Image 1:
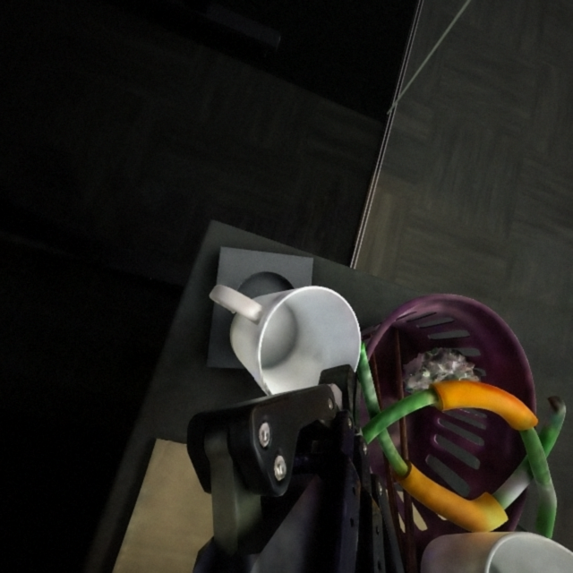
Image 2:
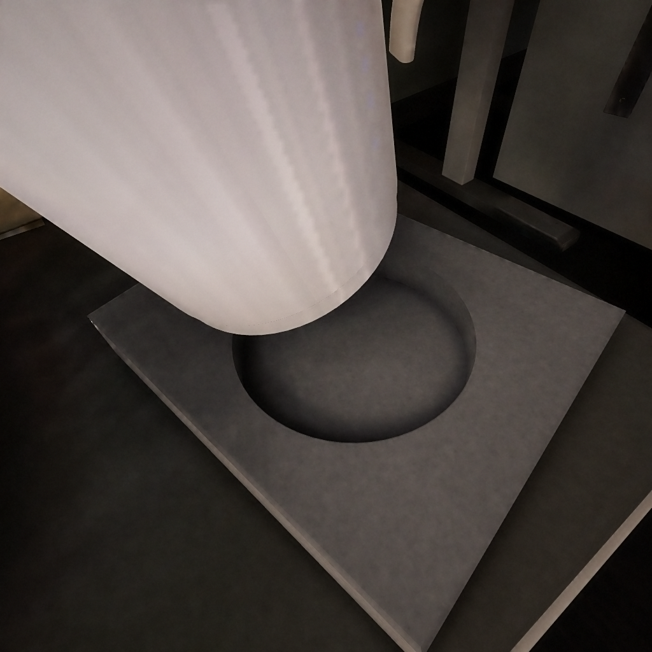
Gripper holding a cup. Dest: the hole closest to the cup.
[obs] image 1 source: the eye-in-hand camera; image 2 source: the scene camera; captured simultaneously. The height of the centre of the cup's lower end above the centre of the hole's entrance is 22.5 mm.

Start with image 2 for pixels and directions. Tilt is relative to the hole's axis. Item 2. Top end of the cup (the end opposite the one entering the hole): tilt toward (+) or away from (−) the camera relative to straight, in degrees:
12°
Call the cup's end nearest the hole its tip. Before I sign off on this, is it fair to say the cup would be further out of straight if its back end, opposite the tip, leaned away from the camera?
No
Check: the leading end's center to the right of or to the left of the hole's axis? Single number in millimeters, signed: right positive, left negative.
-17
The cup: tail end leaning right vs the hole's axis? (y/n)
No
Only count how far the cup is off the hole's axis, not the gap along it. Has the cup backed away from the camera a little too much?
Yes
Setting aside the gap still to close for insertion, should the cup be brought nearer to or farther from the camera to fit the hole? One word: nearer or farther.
nearer
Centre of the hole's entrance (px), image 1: (265, 304)
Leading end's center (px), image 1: (264, 331)
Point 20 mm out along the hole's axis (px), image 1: (267, 303)
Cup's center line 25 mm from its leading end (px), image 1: (276, 334)
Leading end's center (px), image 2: (276, 224)
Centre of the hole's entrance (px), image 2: (350, 326)
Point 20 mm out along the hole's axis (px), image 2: (348, 272)
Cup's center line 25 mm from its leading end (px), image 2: (229, 148)
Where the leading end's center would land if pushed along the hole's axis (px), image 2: (288, 285)
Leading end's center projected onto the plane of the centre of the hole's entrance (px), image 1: (262, 329)
